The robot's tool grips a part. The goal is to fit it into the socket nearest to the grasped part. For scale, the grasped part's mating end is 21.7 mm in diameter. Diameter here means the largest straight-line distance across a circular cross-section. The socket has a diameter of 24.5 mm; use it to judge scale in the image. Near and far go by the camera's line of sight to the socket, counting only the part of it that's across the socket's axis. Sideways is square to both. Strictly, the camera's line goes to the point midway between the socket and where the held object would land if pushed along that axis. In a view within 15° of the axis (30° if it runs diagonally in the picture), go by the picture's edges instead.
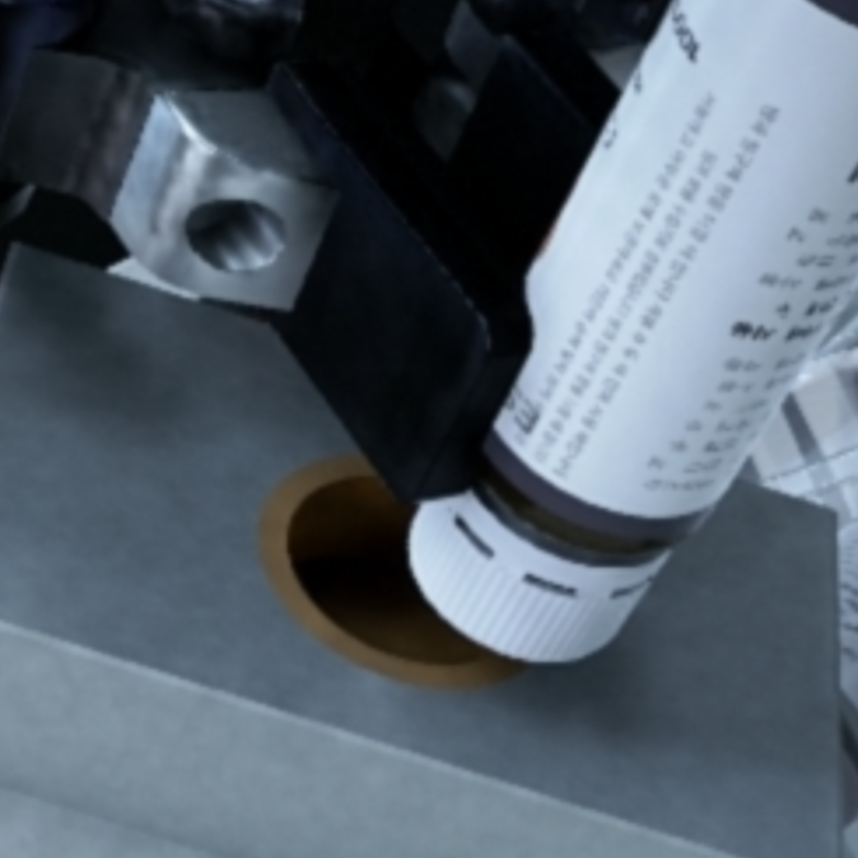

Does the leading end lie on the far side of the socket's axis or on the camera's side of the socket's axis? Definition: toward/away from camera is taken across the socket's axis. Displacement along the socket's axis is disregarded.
camera's side
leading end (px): [512, 579]
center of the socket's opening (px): [408, 568]
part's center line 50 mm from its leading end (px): [747, 169]
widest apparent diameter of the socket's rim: 256 px
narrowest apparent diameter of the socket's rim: 169 px
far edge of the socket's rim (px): [447, 495]
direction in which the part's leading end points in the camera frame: [-0.26, 0.66, 0.70]
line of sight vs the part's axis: 49°
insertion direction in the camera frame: [-0.24, 0.66, 0.71]
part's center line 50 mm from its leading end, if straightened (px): [736, 166]
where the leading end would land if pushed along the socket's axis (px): [485, 629]
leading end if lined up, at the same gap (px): [433, 517]
